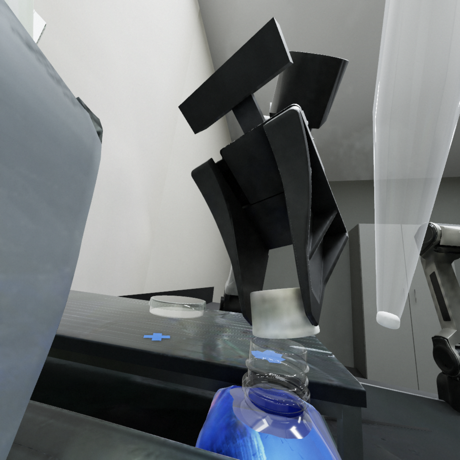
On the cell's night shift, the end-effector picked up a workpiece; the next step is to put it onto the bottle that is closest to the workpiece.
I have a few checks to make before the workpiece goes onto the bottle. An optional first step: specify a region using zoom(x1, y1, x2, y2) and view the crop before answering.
zoom(230, 260, 370, 400)
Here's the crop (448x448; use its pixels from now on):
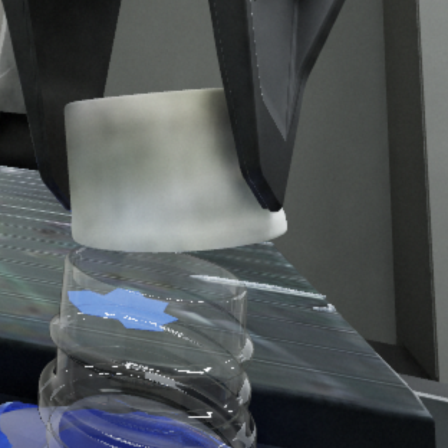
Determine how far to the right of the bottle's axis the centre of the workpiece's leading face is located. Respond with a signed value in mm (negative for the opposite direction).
4.0
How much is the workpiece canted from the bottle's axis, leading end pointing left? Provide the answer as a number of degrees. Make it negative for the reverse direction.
-11
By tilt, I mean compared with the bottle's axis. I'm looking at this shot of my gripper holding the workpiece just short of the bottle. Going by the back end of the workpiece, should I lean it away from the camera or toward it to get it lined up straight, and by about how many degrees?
Toward the camera, 3°
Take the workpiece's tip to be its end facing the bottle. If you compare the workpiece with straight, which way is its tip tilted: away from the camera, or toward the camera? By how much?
Toward the camera, 3 degrees
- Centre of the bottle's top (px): (153, 267)
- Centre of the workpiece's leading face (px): (176, 232)
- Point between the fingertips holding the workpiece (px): (154, 193)
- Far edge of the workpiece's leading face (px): (176, 216)
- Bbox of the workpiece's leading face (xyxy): [72, 216, 287, 253]
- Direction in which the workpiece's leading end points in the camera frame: [0.08, 0.94, -0.34]
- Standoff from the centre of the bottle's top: 6.6 mm
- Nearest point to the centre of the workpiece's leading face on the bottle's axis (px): (155, 230)
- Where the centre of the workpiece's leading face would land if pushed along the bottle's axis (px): (175, 269)
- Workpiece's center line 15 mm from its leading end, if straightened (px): (179, 150)
